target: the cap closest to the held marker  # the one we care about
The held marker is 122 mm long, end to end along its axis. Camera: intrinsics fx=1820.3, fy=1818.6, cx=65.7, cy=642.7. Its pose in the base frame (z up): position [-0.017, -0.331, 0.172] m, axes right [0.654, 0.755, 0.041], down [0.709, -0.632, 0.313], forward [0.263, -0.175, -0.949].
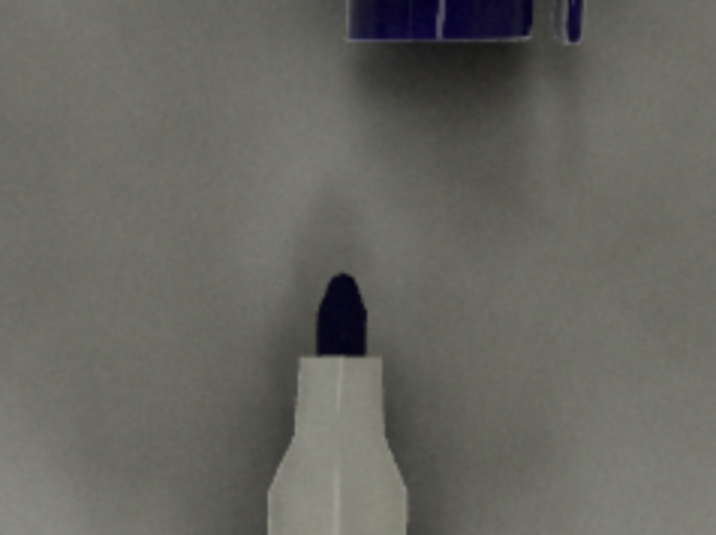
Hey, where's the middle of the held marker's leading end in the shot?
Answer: x=343, y=271

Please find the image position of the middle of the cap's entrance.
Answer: x=437, y=40

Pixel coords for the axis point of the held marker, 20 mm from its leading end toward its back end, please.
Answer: x=337, y=496

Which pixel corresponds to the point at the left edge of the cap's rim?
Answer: x=359, y=41

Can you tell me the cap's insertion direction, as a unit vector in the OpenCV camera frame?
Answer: [-0.01, -0.95, -0.32]

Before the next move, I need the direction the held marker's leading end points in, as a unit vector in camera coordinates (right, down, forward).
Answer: [0.00, -0.99, -0.15]

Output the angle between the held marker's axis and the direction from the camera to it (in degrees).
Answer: 87°

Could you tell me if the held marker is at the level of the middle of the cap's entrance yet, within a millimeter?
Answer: no

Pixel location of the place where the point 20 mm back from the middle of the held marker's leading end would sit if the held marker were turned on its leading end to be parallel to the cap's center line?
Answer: x=335, y=490

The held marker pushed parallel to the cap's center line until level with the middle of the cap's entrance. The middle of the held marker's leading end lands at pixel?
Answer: x=351, y=42

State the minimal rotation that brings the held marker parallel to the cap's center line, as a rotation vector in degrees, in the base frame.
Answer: [7, 8, 1]

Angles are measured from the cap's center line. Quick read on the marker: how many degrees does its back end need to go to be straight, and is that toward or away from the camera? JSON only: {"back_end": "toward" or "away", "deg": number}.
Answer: {"back_end": "away", "deg": 10}

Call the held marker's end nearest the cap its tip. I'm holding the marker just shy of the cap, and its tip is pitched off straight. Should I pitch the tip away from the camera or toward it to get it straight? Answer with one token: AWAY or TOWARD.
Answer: TOWARD

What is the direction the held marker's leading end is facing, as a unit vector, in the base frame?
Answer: [-0.74, 0.65, -0.17]

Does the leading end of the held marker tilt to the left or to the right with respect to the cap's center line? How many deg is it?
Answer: left, 1°

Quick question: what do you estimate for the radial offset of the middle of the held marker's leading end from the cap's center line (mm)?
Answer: 8 mm
